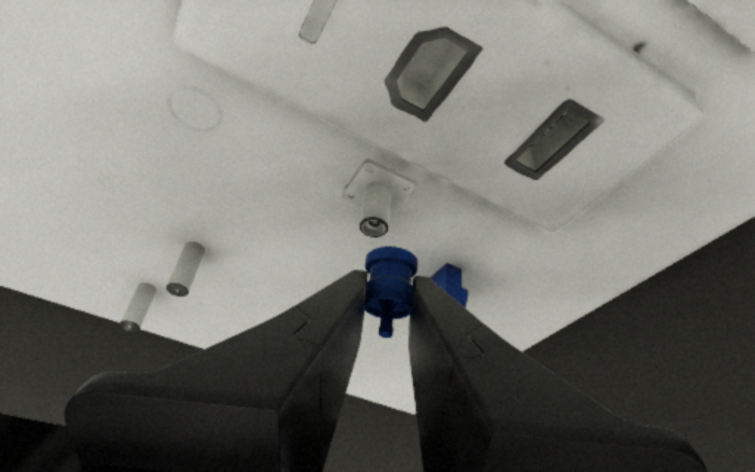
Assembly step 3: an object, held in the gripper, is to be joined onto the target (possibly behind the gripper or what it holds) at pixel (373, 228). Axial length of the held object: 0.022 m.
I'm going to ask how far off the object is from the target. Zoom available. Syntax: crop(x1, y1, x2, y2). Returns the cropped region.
crop(280, 180, 470, 370)
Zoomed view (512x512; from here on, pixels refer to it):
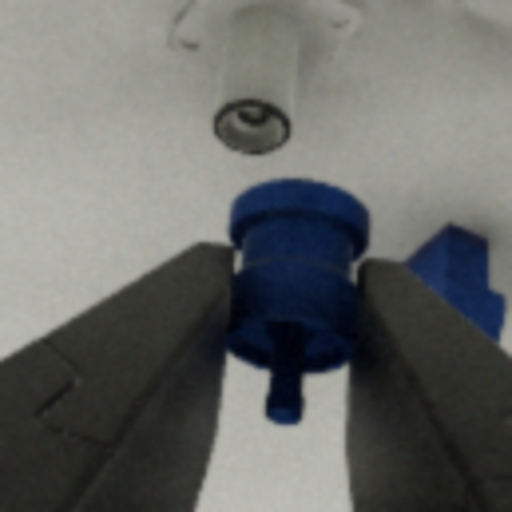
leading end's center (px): (300, 212)
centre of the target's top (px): (251, 130)
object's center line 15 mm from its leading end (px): (288, 347)
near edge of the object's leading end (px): (305, 176)
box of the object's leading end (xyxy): [230, 176, 371, 245]
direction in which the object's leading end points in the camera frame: [0.09, -0.85, 0.52]
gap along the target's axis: 10 mm
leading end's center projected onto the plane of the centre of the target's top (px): (306, 139)
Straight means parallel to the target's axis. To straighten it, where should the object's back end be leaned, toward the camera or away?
It should be leaned toward the camera.
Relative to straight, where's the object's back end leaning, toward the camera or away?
It's leaning away from the camera.
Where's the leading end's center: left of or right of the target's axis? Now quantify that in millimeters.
6 mm right
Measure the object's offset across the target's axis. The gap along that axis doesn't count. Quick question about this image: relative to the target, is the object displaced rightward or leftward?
It's displaced rightward.
